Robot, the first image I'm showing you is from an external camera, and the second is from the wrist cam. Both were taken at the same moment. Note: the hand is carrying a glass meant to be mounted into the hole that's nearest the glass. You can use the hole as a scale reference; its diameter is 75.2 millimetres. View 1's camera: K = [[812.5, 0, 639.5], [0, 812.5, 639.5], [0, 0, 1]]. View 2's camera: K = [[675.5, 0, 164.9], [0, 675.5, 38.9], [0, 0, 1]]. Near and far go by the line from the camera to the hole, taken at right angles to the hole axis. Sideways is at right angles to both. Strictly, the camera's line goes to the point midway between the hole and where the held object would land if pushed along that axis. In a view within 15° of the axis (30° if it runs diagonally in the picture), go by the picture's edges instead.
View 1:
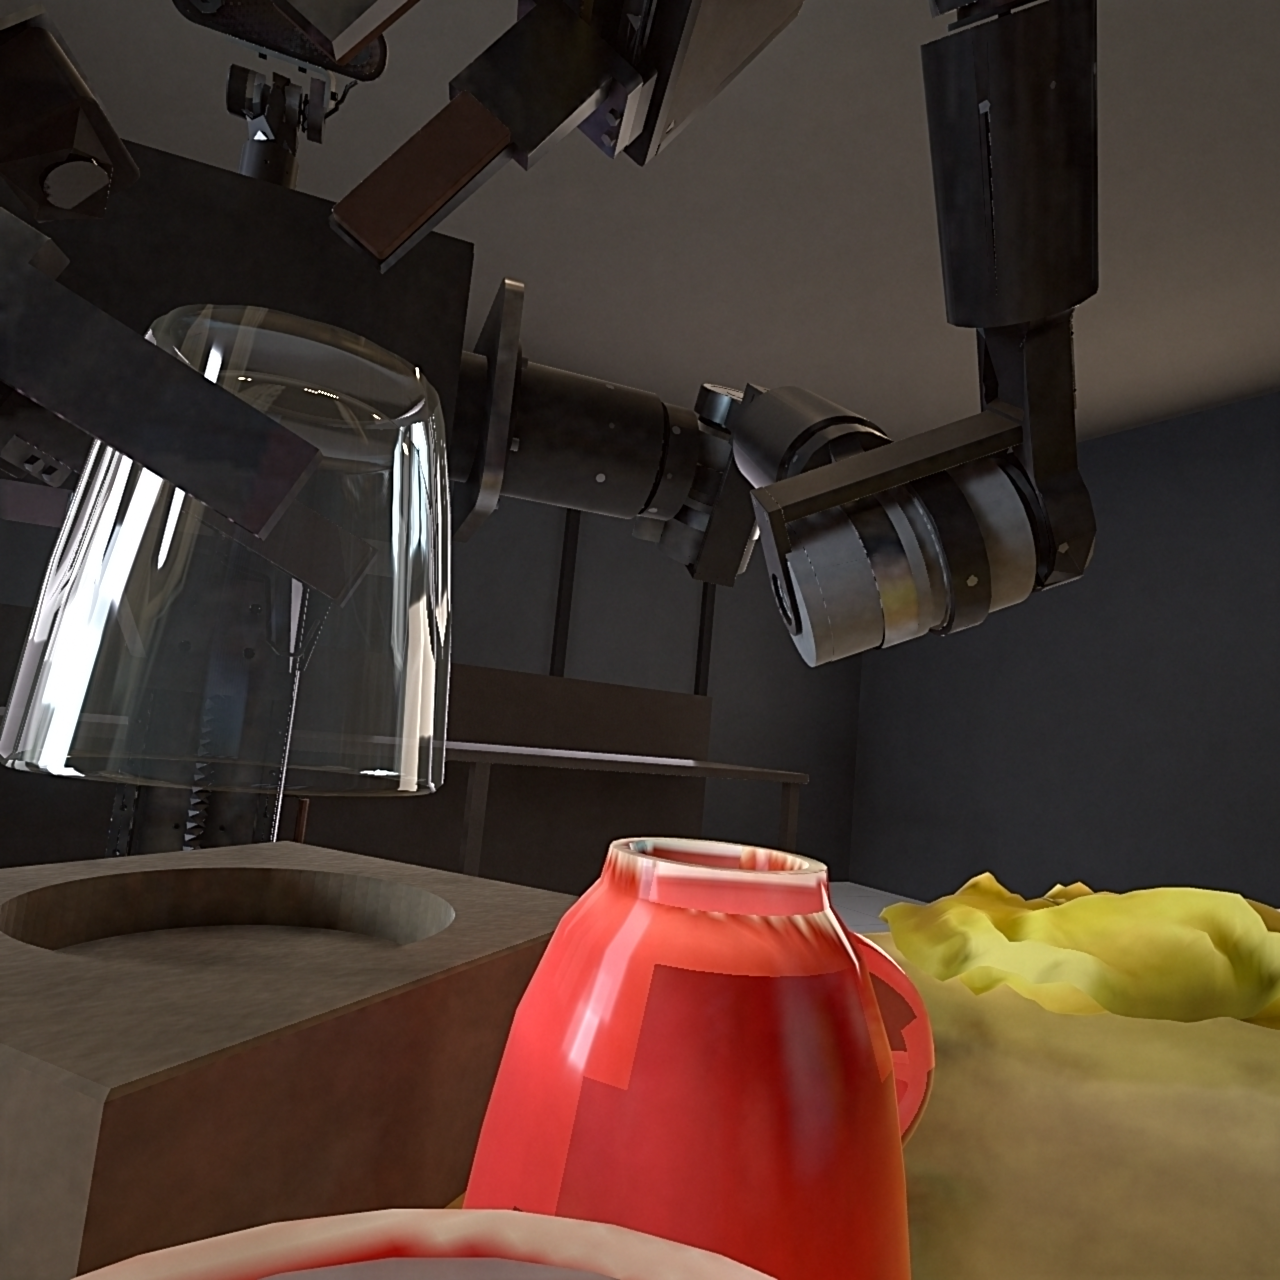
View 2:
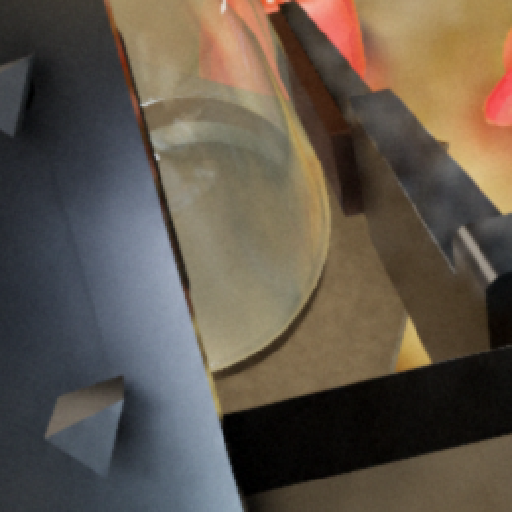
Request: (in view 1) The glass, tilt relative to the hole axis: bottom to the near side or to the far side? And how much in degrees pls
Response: 1° to the near side
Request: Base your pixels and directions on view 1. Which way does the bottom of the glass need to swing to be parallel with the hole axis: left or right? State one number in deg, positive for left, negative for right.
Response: -1
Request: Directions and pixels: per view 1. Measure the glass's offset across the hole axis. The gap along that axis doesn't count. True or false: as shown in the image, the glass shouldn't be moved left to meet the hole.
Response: True
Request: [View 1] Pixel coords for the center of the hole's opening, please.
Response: (248,905)
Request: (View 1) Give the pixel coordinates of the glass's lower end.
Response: (240,774)
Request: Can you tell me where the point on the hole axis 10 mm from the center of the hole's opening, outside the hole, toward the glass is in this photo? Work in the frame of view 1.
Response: (256,850)
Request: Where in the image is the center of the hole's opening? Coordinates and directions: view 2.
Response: (189,236)
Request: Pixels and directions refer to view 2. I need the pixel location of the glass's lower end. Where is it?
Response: (178,217)
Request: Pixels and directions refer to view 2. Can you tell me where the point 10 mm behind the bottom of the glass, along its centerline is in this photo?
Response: (170,200)
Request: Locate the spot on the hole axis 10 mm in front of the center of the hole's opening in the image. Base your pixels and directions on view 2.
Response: (182,222)
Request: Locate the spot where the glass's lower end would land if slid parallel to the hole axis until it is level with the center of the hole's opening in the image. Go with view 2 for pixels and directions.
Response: (193,252)
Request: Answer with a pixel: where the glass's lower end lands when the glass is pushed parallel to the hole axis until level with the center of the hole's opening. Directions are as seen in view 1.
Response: (221,904)
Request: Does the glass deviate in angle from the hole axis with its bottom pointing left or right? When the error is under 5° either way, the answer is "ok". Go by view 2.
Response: ok
